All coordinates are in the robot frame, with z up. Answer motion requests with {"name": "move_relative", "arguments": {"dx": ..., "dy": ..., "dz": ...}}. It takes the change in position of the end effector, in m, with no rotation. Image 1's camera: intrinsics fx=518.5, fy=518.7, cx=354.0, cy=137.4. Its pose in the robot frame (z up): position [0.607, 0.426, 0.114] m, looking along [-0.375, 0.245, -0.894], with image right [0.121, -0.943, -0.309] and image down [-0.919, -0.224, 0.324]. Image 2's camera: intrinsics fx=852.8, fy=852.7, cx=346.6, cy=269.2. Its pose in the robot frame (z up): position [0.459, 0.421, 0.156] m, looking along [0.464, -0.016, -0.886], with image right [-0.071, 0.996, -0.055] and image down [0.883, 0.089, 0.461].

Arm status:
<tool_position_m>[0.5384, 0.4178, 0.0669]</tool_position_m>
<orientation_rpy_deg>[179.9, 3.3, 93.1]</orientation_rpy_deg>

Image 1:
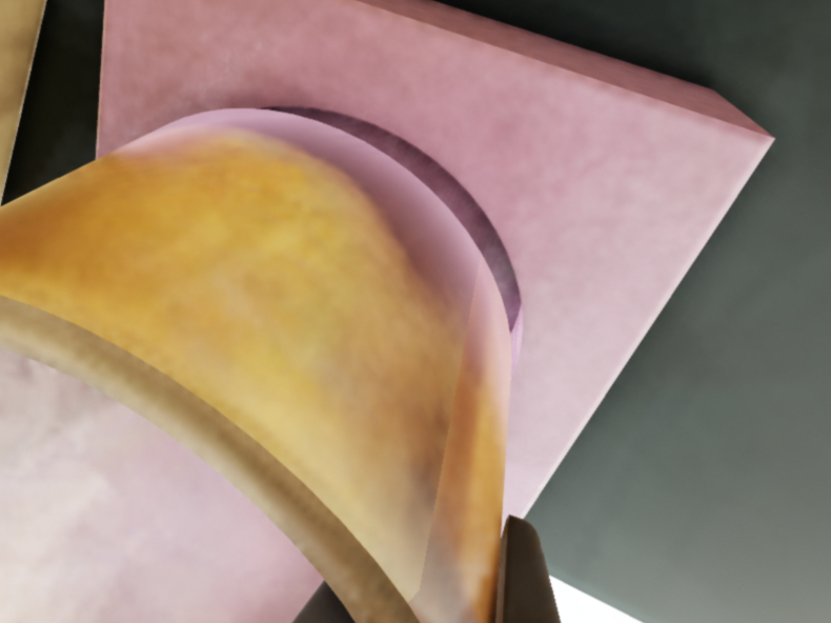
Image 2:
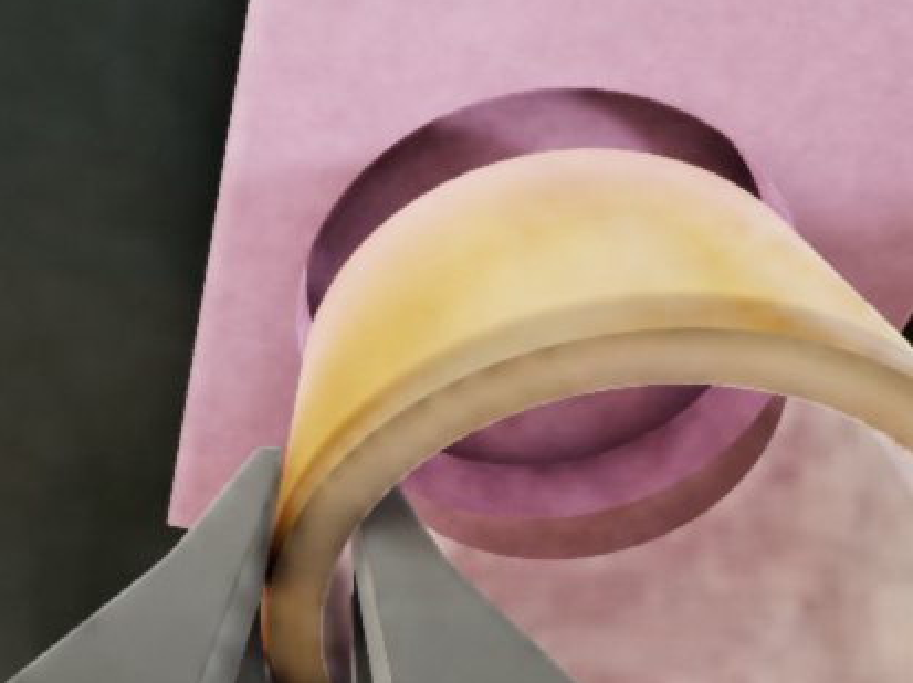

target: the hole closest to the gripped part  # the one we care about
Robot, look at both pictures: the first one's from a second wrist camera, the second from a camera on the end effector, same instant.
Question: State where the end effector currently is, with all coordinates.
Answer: [0.5384, 0.4178, 0.0669]
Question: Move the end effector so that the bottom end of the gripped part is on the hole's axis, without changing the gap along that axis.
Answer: {"name": "move_relative", "arguments": {"dx": -0.0041, "dy": -0.0017, "dz": 0.0000}}
